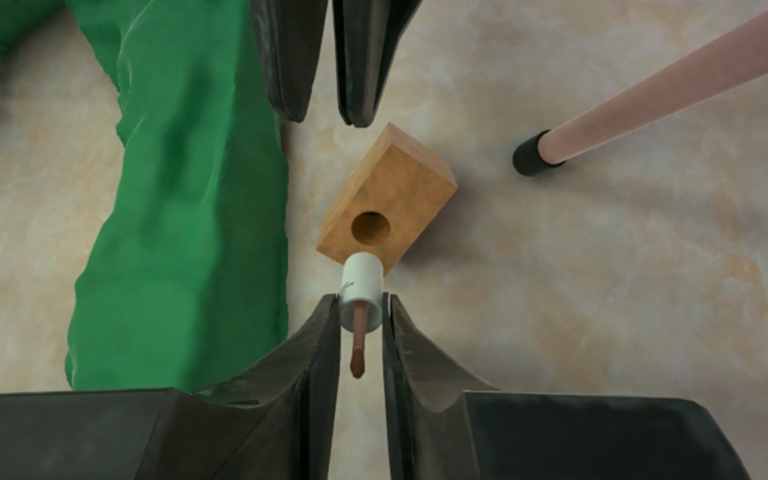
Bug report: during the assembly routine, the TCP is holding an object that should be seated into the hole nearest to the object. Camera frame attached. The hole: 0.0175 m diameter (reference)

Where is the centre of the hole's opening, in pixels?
(370, 228)
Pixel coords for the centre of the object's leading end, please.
(363, 268)
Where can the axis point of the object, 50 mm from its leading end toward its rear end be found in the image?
(358, 355)
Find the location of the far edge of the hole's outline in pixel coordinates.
(370, 245)
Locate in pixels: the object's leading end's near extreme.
(364, 251)
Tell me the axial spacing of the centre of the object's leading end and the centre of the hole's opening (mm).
24.8 mm
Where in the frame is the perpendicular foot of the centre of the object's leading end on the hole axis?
(370, 258)
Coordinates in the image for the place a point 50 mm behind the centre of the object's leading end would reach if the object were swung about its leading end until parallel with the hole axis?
(358, 362)
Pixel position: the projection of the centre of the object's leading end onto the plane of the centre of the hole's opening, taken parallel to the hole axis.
(365, 237)
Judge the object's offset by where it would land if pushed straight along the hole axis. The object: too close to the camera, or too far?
Too far
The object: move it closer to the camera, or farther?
Closer
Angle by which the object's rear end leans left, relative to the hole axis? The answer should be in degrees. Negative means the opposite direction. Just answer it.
0
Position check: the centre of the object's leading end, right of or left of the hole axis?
Left
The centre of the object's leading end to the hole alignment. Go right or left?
Right
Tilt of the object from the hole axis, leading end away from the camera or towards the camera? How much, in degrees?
Away, 3°
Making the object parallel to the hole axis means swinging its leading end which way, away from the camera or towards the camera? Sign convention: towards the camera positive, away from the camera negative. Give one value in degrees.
+3
